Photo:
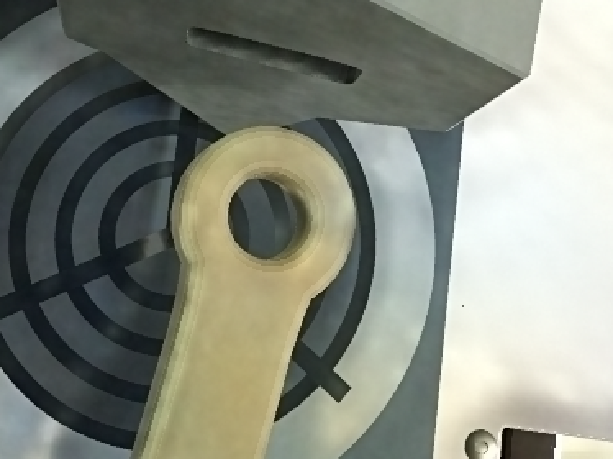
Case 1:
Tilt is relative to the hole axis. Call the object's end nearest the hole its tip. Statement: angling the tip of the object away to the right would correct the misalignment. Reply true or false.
false

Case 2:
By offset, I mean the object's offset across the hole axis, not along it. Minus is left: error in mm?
5.1 mm

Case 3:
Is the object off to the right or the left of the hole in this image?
The right

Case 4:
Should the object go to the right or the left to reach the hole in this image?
The left
